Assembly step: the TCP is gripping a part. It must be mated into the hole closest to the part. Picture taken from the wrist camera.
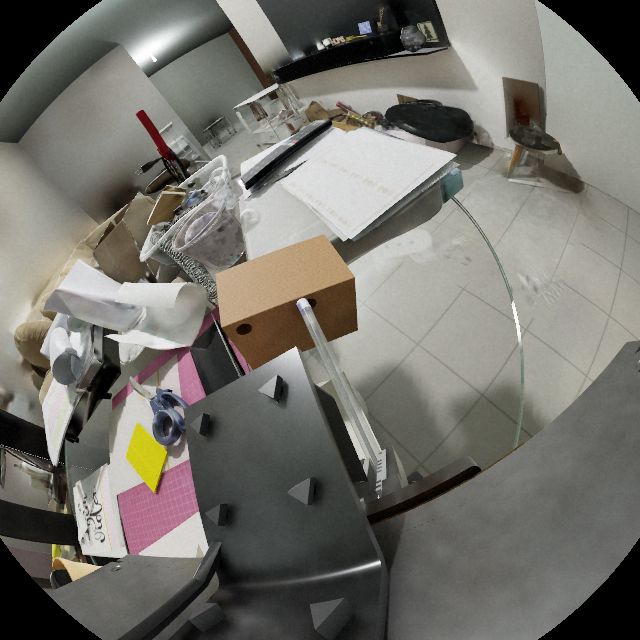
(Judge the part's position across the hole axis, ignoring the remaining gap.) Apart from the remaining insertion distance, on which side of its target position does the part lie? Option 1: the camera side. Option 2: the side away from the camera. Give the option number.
1
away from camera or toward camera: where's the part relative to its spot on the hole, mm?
toward camera, 9.4 mm
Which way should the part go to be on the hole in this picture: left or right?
right
